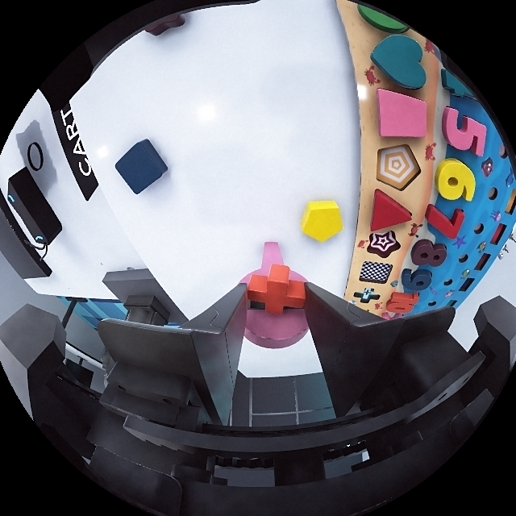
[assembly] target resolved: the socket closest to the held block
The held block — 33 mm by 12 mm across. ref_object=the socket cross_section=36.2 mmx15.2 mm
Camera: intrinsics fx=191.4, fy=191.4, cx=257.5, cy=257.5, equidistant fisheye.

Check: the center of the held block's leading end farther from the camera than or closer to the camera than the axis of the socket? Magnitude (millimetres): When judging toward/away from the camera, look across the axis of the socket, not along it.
closer, 8.8 mm
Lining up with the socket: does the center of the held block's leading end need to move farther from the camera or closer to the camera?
farther
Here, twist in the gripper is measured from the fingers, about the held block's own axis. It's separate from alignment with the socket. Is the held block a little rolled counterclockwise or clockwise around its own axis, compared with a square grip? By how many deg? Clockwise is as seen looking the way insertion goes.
clockwise, 11.8°
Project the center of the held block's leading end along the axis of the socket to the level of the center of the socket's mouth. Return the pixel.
(274, 309)
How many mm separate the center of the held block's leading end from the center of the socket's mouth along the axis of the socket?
4.4 mm
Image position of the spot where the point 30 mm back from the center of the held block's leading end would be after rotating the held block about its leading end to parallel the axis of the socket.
(278, 276)
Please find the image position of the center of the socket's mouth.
(275, 298)
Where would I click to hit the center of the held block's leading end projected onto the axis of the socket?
(276, 294)
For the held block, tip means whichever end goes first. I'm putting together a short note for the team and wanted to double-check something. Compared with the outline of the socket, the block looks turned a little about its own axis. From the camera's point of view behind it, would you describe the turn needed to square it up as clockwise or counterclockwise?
Counterclockwise
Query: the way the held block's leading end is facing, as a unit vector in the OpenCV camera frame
[-0.01, 0.71, 0.70]
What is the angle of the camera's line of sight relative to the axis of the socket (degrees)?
33.6°
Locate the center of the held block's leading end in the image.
(274, 305)
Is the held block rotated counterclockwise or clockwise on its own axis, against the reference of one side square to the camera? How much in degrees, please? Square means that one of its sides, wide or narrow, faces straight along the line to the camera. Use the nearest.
clockwise, 1.1°
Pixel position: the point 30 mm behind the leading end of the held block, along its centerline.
(278, 276)
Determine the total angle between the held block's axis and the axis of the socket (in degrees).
0.3°
